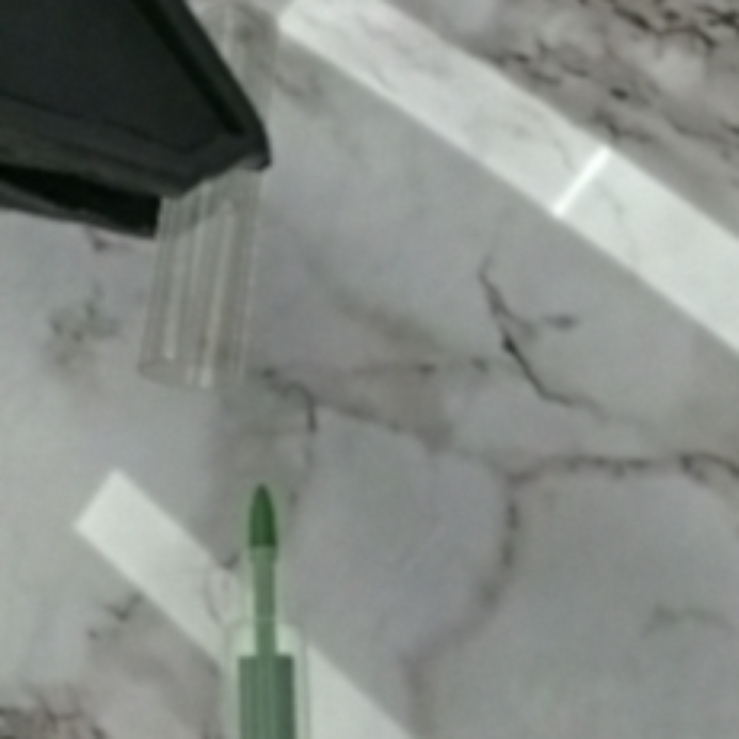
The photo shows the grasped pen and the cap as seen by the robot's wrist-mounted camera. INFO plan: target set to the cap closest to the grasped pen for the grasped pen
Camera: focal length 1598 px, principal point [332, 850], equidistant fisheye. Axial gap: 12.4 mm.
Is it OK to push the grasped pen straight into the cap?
Not yet. Swing the grasped pen's back end 7.9 degrees left and 2.9 degrees closer to the camera, pivoting on its leading end. Move the grasped pen 0.82 cm left and 1.00 cm farther from the camera. Then guide it straight in.
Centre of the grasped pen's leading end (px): [261, 483]
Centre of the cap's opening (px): [188, 375]
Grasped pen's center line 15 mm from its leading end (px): [265, 645]
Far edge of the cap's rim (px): [187, 387]
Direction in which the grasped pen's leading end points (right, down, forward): [-0.03, -1.00, -0.06]
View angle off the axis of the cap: 73.5 degrees
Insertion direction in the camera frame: [0.10, -0.99, 0.00]
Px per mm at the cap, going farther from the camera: 2.8
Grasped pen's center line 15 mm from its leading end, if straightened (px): [243, 643]
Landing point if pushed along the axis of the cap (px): [276, 355]
